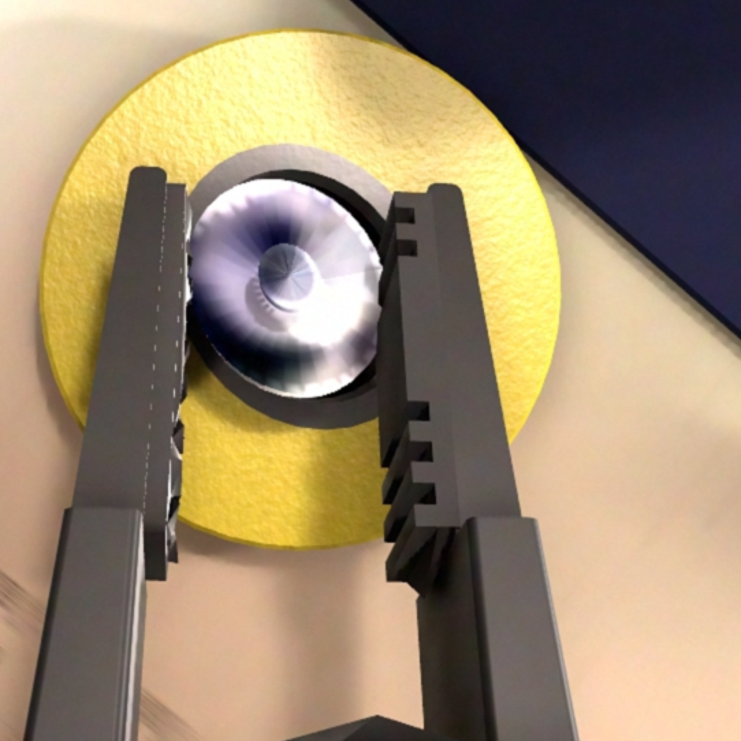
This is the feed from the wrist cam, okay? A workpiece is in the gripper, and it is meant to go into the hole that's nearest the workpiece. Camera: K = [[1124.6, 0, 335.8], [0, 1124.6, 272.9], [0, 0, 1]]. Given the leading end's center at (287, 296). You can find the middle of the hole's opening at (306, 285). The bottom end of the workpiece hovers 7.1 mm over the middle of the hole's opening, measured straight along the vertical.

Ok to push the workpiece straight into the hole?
No. Shift the workpiece 0.003 m right. Then push it straight in.
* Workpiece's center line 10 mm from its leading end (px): (292, 291)
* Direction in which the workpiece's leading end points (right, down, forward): [-0.10, 0.08, 0.99]
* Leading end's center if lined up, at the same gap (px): (310, 283)
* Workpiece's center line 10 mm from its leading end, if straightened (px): (292, 293)
